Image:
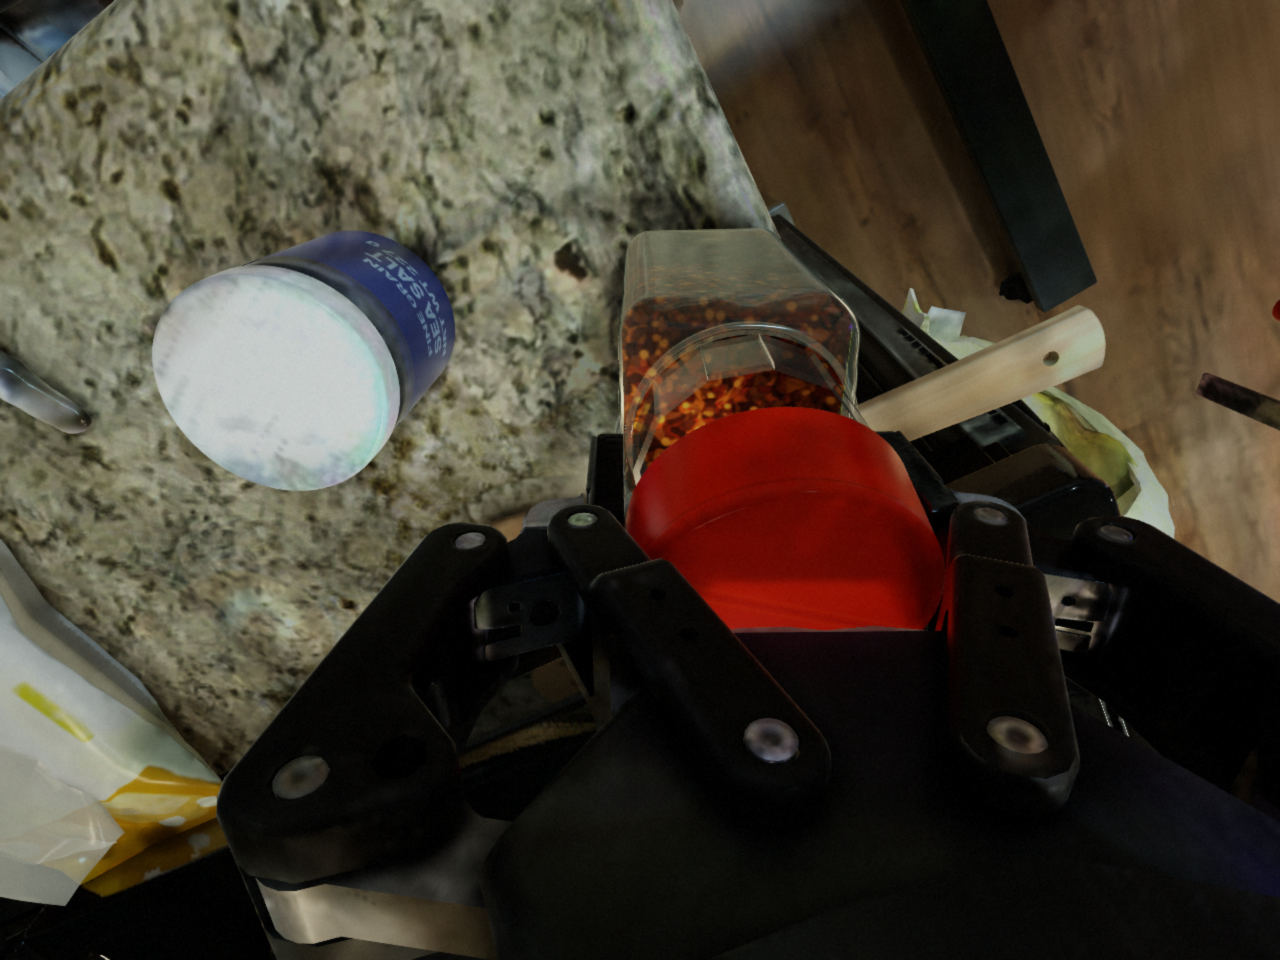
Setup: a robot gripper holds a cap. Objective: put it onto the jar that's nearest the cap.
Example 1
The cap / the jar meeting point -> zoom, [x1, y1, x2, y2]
[540, 270, 1010, 740]
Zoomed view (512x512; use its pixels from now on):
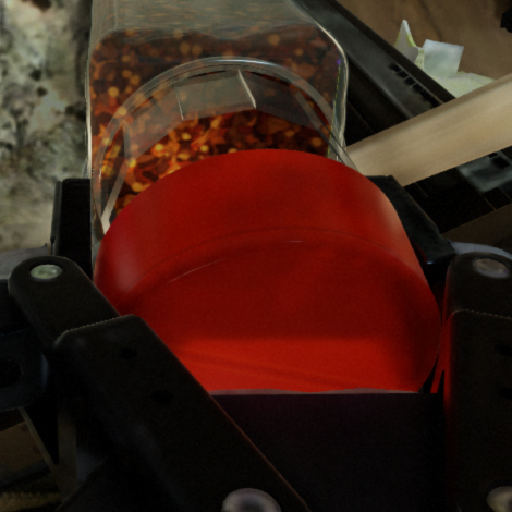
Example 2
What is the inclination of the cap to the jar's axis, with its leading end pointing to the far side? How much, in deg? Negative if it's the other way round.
-11
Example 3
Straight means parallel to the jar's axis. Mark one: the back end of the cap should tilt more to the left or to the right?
right
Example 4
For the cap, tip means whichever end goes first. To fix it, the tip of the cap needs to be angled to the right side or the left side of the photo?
It needs to be angled to the left side.
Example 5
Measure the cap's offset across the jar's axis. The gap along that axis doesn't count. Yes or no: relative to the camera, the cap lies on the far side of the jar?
Yes
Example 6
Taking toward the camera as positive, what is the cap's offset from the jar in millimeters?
-6 mm
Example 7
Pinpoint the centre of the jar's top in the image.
(233, 227)
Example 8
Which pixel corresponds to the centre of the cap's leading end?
(246, 275)
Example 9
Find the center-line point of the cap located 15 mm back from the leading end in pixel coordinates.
(259, 336)
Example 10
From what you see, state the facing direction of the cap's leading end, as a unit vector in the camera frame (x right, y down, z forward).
[-0.01, -0.65, 0.76]
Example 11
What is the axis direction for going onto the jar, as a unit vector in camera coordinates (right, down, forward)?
[0.00, -0.48, 0.88]
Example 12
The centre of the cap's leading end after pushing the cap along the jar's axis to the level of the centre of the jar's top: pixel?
(239, 251)
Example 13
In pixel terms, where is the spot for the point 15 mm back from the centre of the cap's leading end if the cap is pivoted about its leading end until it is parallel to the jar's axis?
(260, 323)
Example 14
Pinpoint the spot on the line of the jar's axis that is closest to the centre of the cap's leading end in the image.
(240, 250)
